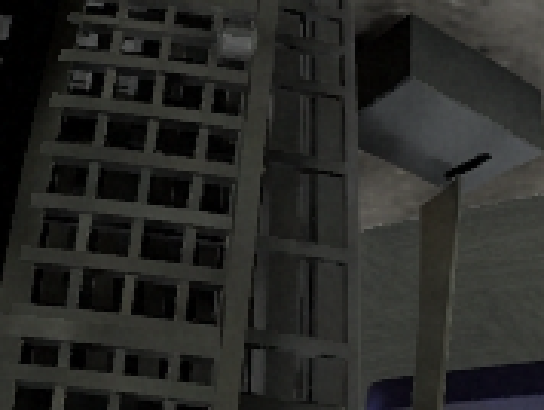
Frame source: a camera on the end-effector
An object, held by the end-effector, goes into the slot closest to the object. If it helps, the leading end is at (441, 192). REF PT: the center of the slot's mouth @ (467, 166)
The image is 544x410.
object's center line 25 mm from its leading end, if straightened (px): (439, 285)
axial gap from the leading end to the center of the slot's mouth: 3.9 mm
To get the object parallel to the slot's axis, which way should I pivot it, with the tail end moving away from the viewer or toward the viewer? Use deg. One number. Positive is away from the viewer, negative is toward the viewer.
18
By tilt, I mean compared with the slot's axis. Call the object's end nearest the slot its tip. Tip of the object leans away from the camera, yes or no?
Yes
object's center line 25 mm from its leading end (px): (440, 265)
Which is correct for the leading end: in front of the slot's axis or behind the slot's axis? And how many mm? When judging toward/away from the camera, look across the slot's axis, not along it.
6.0 mm behind
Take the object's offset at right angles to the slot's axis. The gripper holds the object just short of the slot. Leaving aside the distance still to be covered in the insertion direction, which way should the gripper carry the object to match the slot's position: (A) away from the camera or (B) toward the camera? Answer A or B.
B
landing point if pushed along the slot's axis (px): (441, 179)
